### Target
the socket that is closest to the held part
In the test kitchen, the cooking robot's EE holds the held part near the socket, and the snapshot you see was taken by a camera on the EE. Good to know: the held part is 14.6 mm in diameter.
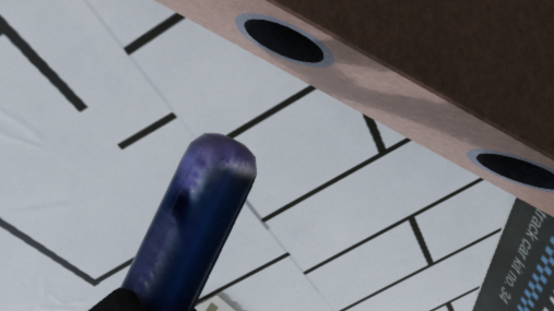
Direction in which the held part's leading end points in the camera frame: [0.43, -0.90, 0.02]
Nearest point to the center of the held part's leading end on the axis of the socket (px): [236, 136]
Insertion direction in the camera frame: [0.45, -0.89, 0.09]
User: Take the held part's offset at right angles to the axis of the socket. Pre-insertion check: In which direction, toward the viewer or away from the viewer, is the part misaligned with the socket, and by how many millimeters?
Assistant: Away from the viewer, 5.8 mm
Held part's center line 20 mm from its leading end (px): [187, 232]
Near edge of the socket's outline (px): [290, 28]
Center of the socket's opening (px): [283, 41]
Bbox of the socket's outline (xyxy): [244, 19, 323, 62]
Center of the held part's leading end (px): [232, 139]
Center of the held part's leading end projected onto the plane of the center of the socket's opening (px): [276, 49]
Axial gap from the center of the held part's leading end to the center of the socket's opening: 20.0 mm
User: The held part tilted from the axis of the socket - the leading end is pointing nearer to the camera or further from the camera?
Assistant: Nearer
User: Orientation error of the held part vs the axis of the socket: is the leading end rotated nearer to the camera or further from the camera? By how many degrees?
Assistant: 4.3° nearer
